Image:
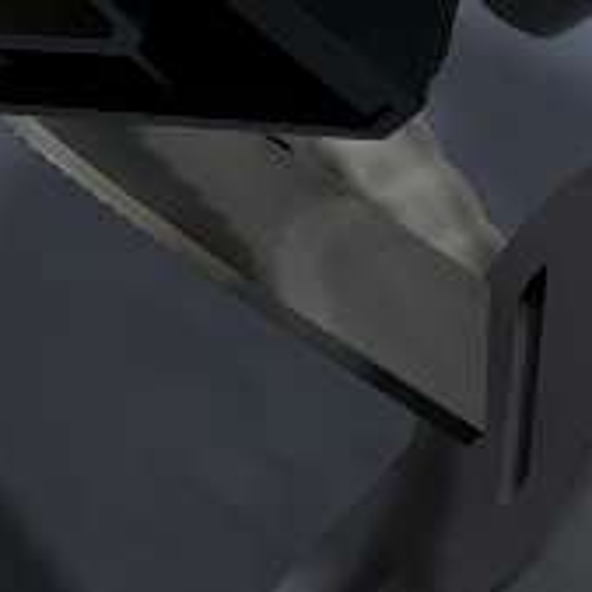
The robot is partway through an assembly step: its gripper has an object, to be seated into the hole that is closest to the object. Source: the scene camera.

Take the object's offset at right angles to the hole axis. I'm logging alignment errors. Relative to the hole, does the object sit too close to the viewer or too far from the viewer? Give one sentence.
It sits too far from the viewer.
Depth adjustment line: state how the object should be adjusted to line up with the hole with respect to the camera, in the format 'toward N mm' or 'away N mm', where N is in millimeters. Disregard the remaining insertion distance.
toward 4.9 mm
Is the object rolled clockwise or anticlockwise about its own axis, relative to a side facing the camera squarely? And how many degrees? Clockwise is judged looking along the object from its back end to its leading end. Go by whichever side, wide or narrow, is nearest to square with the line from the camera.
clockwise, 31°
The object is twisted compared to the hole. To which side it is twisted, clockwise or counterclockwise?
Counterclockwise
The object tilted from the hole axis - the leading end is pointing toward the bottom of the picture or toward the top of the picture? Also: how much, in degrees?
down, 4°
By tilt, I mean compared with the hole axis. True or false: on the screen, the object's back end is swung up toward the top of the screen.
True
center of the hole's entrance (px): [523, 384]
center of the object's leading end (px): [485, 367]
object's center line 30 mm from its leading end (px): [159, 182]
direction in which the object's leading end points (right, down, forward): [0.80, 0.47, 0.38]
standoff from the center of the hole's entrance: 1.5 mm
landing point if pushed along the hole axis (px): [501, 375]
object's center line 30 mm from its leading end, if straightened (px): [144, 206]
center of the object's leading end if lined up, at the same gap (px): [506, 376]
